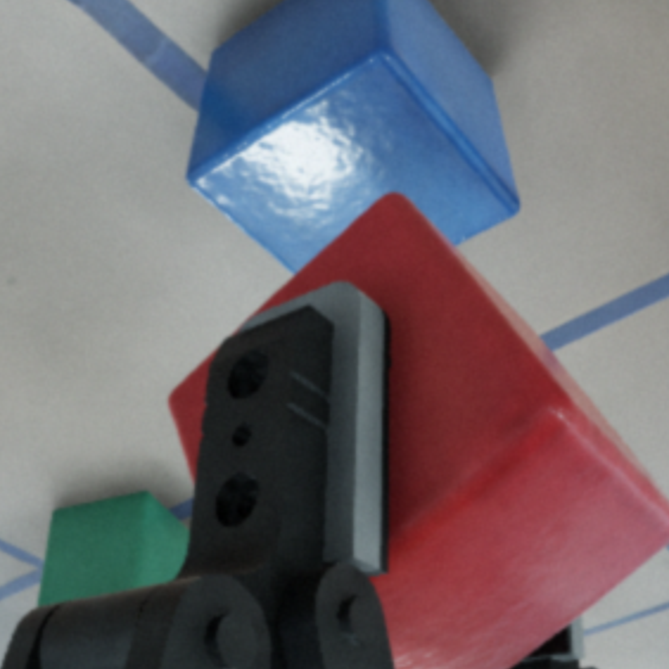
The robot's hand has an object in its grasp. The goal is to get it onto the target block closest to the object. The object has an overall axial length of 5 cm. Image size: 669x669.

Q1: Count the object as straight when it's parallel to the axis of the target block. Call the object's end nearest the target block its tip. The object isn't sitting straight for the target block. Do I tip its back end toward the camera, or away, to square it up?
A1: Away

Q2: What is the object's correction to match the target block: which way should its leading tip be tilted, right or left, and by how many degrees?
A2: Right, 20 degrees

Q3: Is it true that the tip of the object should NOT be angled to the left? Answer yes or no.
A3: yes
